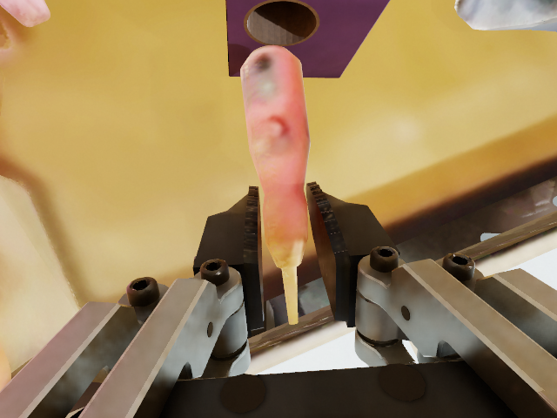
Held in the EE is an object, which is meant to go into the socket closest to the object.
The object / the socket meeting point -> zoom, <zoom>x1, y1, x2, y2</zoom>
<zoom>140, 0, 480, 340</zoom>
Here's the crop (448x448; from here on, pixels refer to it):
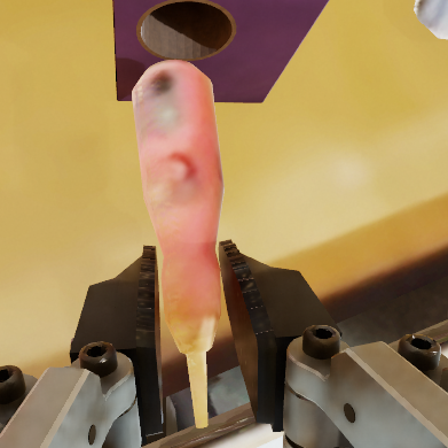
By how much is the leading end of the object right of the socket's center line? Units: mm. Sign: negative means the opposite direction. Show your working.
Leading end at (170, 75), socket at (186, 33)
Gap along the axis ≈ 9.2 mm
Pushed straight in, it lands at (169, 42)
Its miss has a component of 17.8 px left
Scale that way ≈ 3.77 px/mm
Offset = 17.8 / 3.77 = 4.7 mm
Answer: -4.7
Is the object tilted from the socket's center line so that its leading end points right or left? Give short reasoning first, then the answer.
Leading end at (170, 75)
50 mm back along its center line: (189, 260)
If it were straight, that would be at (177, 261)
The difference has a component of 12.0 px right
At about 3.86 px/mm, that's 12.0 / 3.86 = 3.1 mm
Its back end leans asin(3.1 / 50) = 4° that way, so its leading end points left
Answer: left
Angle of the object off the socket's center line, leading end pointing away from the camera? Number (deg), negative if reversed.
1
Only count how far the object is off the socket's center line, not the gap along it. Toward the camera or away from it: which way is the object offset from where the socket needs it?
Away
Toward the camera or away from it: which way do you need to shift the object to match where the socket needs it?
Toward
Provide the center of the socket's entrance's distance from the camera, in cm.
14.0 cm
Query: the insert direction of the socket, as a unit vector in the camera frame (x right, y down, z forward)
[-0.04, -1.00, 0.07]
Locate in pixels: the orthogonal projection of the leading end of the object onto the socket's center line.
(188, 67)
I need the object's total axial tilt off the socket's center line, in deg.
4 degrees
